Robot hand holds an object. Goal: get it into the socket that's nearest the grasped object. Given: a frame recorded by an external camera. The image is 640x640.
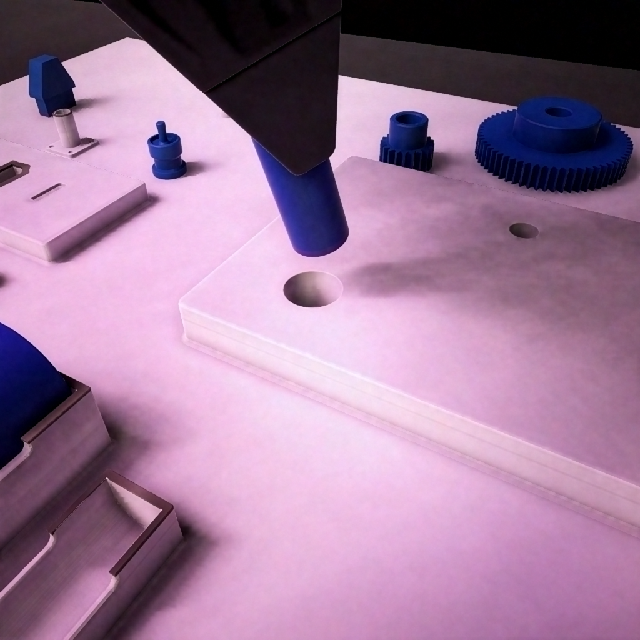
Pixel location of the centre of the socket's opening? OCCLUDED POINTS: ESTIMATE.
[313, 288]
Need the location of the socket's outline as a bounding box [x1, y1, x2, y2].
[284, 271, 342, 306]
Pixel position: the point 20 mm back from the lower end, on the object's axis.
[301, 177]
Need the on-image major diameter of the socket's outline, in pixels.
58 px
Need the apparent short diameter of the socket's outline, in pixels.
36 px
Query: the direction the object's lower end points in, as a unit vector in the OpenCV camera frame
[0.24, 0.64, 0.73]
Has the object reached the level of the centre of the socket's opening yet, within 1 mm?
no
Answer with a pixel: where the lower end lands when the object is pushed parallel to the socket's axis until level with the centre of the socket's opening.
[321, 285]
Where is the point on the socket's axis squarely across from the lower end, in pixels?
[311, 240]
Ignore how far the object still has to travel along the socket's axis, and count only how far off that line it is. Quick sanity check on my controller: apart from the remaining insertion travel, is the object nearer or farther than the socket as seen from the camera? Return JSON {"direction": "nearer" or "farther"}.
{"direction": "farther"}
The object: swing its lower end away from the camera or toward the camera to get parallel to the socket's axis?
toward
